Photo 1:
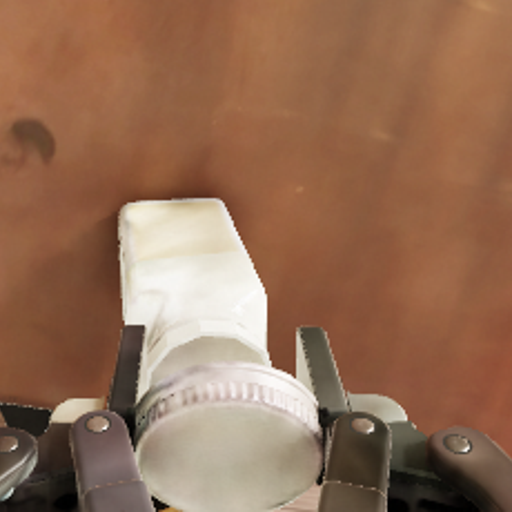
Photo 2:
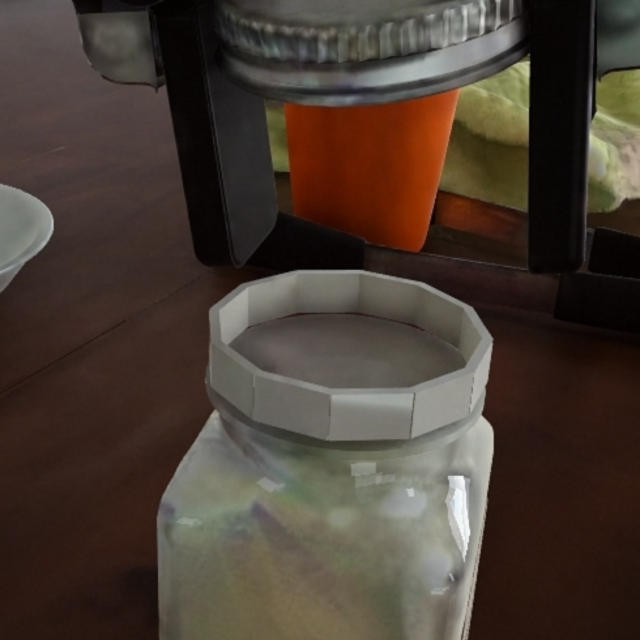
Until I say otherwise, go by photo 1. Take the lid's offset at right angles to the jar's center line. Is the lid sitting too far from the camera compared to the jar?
No
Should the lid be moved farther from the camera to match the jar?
Yes
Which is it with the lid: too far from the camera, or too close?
Too close to the camera, 15 mm.
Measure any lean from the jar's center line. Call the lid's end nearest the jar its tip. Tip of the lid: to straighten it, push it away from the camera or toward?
Away
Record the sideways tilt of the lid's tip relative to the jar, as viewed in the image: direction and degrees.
Right, 9°
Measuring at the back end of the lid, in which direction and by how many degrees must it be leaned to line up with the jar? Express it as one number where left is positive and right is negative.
-9°
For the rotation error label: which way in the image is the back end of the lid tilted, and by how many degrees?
Left, 9°
